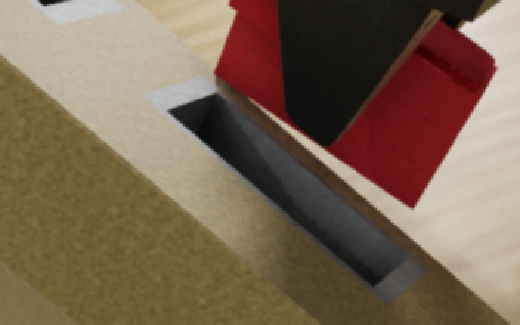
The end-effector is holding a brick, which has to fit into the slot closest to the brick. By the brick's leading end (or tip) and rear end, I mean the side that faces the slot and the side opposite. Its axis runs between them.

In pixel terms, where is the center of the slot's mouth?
x=293, y=187
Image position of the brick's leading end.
x=328, y=127
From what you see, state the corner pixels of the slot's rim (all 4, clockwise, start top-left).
x=166, y=110, x=216, y=92, x=409, y=258, x=373, y=287
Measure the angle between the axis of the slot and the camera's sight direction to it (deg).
61
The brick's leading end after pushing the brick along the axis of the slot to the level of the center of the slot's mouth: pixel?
x=324, y=133
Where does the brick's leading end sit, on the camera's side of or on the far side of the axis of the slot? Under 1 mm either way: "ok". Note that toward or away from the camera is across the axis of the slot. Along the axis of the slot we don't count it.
far side
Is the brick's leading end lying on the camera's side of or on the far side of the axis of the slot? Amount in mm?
27 mm to the far side
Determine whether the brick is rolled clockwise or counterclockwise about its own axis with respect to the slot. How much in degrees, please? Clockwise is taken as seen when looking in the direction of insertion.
11° counterclockwise
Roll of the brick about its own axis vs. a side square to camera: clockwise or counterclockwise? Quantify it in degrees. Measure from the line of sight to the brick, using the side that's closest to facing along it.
6° clockwise
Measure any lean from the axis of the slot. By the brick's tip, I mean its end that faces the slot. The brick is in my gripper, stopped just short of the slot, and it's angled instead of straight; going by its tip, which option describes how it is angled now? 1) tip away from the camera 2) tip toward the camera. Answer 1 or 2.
1
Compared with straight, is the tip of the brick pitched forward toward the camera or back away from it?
The tip is pitched back away from the camera.
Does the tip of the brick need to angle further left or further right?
Further left
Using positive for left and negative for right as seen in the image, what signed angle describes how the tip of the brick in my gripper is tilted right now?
-2°
